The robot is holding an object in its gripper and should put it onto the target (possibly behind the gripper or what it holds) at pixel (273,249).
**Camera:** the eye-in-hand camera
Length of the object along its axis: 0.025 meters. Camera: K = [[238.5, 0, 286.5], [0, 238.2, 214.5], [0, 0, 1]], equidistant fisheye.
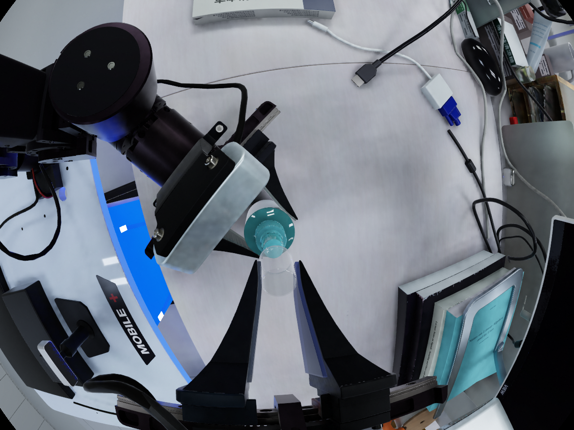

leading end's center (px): [275, 260]
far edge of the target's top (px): [275, 258]
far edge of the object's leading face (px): [278, 273]
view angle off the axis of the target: 19°
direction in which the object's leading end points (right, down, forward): [-0.12, -0.33, 0.94]
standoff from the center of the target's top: 23 mm
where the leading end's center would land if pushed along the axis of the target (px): [273, 248]
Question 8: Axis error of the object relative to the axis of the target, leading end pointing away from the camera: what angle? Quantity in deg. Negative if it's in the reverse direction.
-9
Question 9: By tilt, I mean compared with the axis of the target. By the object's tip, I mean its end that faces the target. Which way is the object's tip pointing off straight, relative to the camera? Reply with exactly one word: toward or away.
toward
